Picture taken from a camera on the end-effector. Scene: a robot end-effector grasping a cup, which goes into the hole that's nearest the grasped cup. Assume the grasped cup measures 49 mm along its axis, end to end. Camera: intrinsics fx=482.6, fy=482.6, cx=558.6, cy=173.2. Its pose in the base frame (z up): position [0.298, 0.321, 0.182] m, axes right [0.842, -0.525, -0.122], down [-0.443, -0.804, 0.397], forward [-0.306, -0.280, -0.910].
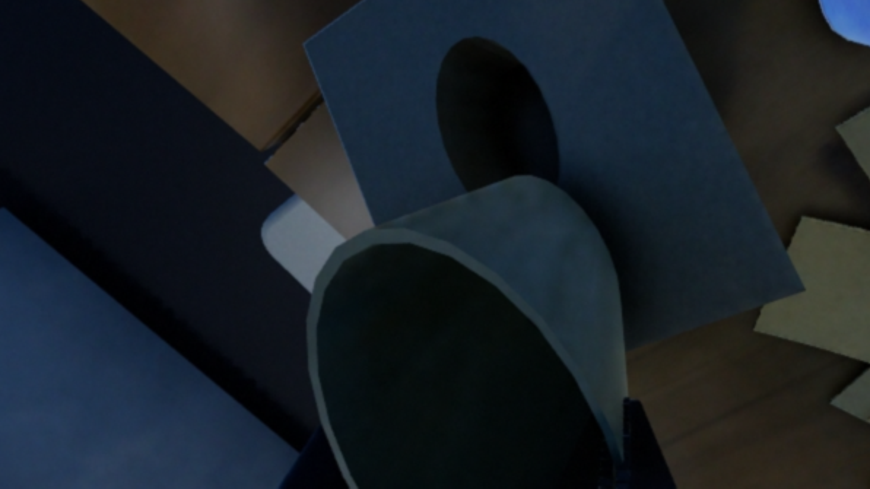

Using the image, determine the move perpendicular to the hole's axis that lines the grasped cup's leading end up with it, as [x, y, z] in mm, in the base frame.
[-2.4, 27.3, -12.4]
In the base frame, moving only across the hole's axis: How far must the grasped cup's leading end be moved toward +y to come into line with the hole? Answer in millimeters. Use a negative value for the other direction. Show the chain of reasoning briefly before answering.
Move toward the bottom of the picture ≈ -28.0 mm, along [-0.29, -0.87, 0.40]
Move further from the camera ≈ 10.9 mm, along [-0.96, 0.26, -0.12]
y: -28.0 × -0.87 + 10.9 × 0.26 = 27.2 mm
=> 27.2
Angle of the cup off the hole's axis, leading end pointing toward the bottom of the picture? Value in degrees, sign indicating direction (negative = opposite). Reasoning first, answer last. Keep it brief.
Leading end at (554, 263)
30 mm back along its center line: (515, 348)
If it were straight, that would be at (475, 311)
The difference has a component of 42.0 px toward the bottom of the picture
At about 7.89 px/mm, that's 42.0 / 7.89 = 5.3 mm
Its back end leans asin(5.3 / 30) = 10° that way, so its leading end points toward the top of the picture
=> -10
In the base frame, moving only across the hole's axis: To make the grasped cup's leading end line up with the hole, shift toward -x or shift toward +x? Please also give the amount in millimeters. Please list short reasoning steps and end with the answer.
Move toward the bottom of the picture ≈ -28.0 mm, along [-0.29, -0.87, 0.40]
Move further from the camera ≈ 10.9 mm, along [-0.96, 0.26, -0.12]
x: -28.0 × -0.29 + 10.9 × -0.96 = -2.3 mm
=> -x, 2.3 mm
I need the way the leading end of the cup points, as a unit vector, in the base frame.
[-0.09, -0.21, -0.97]
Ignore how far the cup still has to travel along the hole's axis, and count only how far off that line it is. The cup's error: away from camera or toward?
Toward the camera.
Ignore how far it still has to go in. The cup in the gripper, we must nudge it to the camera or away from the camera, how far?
Away from the camera, 10.9 mm.
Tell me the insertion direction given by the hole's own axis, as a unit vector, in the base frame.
[0.00, -0.41, -0.91]
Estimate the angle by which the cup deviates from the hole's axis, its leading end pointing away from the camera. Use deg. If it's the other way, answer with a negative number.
9
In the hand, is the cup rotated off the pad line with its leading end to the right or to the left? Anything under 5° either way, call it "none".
none
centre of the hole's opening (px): (494, 130)
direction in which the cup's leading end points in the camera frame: [0.15, -0.18, 0.97]
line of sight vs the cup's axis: 23°
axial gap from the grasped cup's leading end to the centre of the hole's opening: 6.8 mm
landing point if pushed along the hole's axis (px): (565, 256)
